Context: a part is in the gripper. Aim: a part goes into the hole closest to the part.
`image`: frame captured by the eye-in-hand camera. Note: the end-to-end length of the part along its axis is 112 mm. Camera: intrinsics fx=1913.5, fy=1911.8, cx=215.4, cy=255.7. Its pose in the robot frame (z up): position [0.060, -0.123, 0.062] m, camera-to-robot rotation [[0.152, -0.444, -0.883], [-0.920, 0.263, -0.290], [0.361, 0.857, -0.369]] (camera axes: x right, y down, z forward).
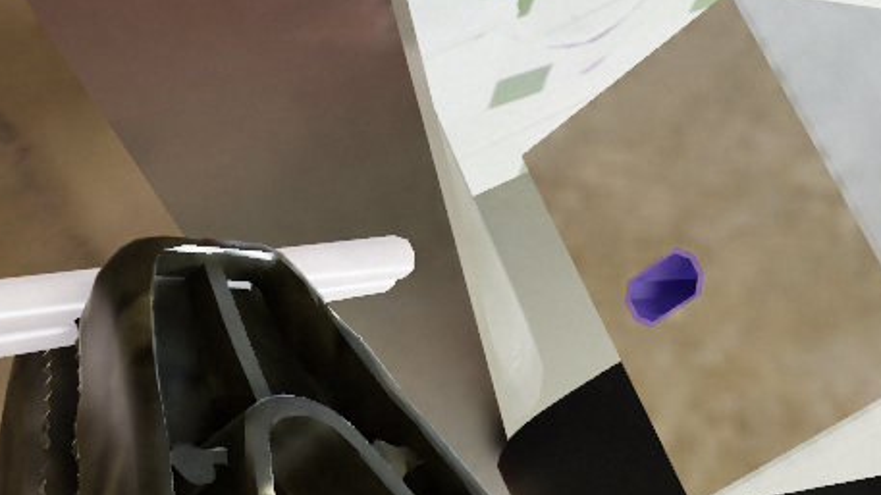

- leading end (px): [390, 263]
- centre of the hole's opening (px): [663, 287]
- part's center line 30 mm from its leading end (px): [86, 306]
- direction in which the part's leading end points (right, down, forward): [0.70, -0.09, 0.71]
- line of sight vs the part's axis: 40°
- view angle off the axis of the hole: 34°
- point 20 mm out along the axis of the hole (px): [515, 294]
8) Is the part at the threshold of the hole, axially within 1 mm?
no
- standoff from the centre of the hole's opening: 32 mm
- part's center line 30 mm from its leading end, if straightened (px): [72, 273]
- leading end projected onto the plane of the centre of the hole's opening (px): [643, 256]
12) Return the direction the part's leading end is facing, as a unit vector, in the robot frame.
[-0.48, -0.87, -0.08]
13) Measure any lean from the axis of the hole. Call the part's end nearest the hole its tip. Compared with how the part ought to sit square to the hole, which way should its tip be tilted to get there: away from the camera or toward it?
Toward it
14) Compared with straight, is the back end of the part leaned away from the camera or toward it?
Toward the camera
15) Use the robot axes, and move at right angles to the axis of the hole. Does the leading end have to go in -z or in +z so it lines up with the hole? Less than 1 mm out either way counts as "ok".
+z
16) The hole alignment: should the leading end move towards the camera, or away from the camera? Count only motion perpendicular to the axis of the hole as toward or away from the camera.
towards
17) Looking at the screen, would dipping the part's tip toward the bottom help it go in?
Yes
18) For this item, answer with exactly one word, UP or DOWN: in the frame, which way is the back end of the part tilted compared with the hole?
DOWN
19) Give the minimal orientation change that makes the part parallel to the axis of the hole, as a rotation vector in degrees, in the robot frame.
[-4, 2, 0]
